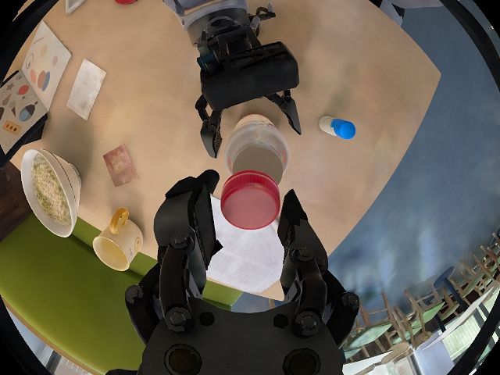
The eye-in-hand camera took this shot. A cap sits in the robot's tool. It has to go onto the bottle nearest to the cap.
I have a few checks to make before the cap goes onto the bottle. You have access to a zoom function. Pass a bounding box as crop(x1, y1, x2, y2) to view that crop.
crop(190, 130, 310, 250)
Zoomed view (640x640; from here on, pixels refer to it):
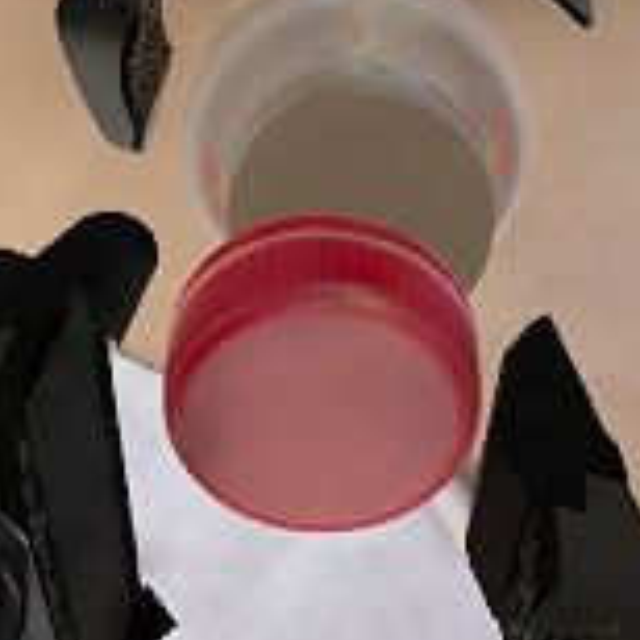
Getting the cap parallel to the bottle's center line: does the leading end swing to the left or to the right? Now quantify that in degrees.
1 degree left
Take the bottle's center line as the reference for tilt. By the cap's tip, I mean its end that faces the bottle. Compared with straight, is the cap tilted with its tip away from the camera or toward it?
It's tilted with its tip toward the camera.
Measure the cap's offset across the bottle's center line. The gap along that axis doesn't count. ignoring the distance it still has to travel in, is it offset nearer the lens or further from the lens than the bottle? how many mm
further from the lens, 13.8 mm
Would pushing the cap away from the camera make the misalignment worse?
Yes
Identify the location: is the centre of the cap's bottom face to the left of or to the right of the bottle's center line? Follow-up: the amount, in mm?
5.7 mm left
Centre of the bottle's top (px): [361, 226]
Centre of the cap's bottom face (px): [323, 345]
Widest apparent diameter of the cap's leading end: 303 px
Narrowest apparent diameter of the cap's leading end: 247 px
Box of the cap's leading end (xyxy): [172, 210, 475, 459]
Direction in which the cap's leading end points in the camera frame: [0.02, -0.55, 0.84]
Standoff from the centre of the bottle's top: 8.9 mm
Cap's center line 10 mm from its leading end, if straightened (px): [322, 380]
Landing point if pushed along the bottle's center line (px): [323, 317]
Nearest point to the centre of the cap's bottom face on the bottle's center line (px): [363, 250]
